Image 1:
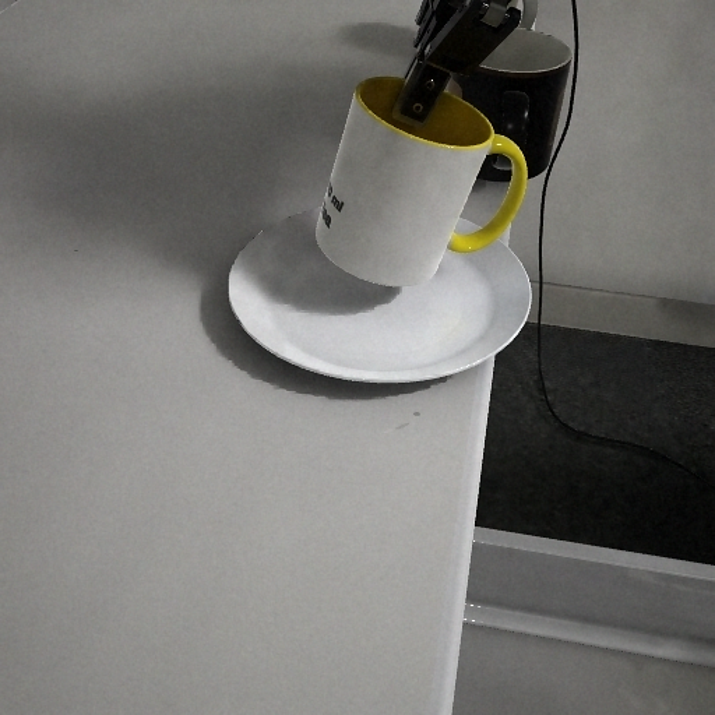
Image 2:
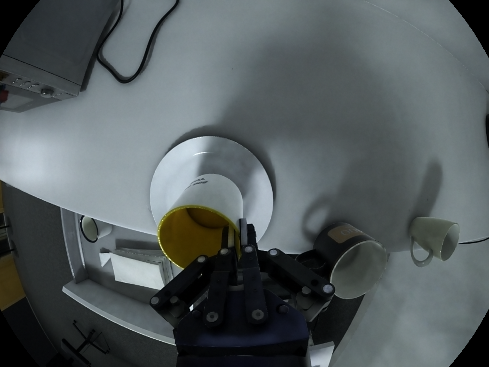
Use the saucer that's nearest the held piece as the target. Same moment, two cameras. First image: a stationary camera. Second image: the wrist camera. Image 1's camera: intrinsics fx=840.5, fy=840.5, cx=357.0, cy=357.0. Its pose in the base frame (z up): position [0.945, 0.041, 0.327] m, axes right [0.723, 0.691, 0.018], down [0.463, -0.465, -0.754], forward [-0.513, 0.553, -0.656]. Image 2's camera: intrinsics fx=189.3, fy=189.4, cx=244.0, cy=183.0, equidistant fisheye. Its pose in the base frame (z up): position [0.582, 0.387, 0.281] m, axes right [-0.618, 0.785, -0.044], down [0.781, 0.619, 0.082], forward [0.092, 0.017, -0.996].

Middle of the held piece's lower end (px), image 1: (376, 249)
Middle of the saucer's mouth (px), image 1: (380, 278)
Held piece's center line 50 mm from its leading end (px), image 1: (400, 180)
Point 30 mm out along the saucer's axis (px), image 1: (382, 238)
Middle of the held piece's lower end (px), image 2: (213, 201)
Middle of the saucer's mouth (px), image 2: (207, 202)
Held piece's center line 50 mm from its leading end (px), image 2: (206, 220)
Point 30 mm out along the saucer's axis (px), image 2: (201, 206)
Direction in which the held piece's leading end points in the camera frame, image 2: [0.00, -0.34, 0.94]
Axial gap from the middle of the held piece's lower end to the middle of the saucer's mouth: 14 mm
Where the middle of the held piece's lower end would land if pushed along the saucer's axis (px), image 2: (215, 199)
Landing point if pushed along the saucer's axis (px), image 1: (375, 267)
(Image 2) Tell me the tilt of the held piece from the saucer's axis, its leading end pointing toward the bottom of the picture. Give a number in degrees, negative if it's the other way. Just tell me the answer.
-15
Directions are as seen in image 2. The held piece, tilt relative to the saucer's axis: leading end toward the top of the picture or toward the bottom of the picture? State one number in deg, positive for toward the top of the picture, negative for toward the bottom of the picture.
15
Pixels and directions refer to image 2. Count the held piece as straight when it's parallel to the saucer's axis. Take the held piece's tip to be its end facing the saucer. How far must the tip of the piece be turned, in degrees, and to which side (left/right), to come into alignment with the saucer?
3 degrees, right
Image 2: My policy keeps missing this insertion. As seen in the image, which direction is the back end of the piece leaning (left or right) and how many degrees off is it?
Right, 3 degrees
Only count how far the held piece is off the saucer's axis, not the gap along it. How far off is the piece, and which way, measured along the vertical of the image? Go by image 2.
4 mm toward the top
